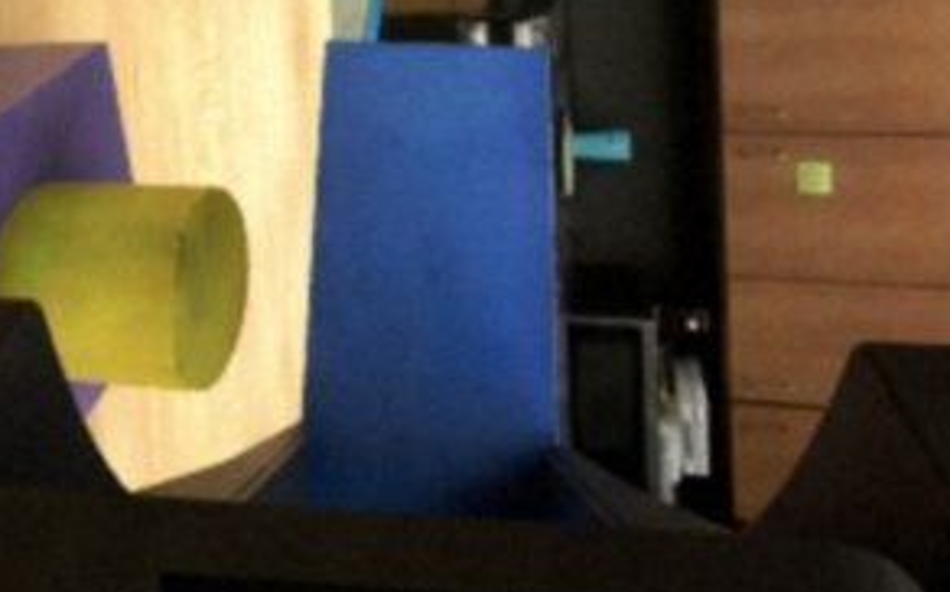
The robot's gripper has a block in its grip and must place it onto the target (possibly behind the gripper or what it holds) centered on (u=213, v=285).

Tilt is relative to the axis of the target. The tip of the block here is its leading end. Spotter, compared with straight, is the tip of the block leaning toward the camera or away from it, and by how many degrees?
Toward the camera, 12°
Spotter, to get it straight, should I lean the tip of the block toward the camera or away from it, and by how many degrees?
Away from the camera, 12°
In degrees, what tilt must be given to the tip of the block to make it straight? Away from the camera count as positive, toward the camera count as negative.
+12°
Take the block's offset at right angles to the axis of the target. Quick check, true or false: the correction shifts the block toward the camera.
False
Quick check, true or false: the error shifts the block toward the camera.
True
